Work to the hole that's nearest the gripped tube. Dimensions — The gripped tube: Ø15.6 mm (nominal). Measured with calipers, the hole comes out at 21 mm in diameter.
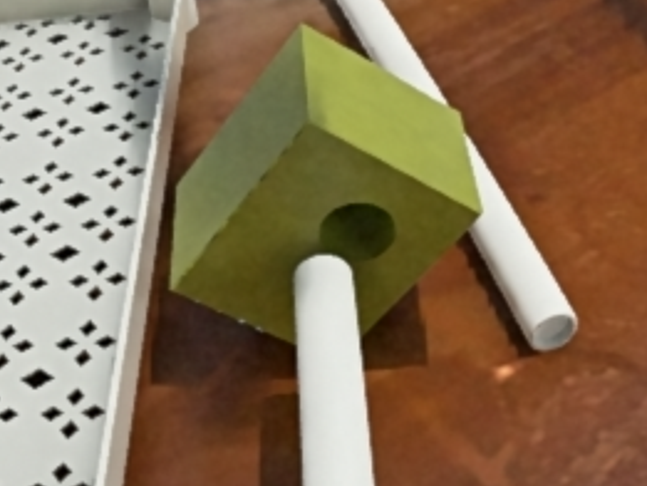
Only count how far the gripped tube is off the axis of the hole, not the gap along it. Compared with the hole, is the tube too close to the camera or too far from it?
Too far

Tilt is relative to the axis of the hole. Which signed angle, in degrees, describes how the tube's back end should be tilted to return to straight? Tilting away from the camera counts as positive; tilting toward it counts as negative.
+3°

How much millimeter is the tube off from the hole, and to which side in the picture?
10.3 mm to the left
